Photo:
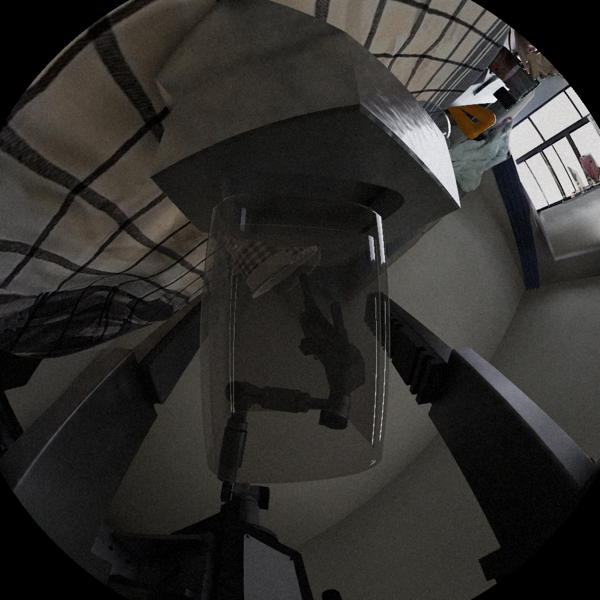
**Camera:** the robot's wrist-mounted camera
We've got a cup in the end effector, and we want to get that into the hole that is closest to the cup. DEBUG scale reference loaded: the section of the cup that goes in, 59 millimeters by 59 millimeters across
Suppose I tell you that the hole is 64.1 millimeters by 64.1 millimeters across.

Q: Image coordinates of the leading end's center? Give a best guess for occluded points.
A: (293, 228)
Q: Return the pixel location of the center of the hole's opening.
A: (307, 214)
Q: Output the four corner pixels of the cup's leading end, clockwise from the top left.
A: (208, 191), (392, 207), (338, 251), (231, 246)
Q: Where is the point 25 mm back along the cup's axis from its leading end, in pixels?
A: (291, 290)
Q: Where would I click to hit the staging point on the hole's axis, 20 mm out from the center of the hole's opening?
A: (305, 262)
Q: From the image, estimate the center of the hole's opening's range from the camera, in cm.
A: 9.8 cm
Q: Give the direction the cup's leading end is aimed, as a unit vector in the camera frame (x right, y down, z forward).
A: [0.01, -1.00, 0.08]
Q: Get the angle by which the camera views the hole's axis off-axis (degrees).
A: 69
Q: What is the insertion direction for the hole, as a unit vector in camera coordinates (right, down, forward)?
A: [0.03, -1.00, 0.01]
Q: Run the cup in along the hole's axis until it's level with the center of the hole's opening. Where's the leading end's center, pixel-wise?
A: (293, 214)
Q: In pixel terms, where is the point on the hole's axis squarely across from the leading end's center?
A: (306, 228)
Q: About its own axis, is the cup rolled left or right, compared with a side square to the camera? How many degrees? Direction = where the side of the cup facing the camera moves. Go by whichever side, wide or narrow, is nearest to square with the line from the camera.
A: 7° right
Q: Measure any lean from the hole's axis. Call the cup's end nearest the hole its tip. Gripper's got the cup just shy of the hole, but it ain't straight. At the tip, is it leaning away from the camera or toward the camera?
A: Away
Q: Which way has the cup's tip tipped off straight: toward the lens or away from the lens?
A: Away from the lens, by 4°.
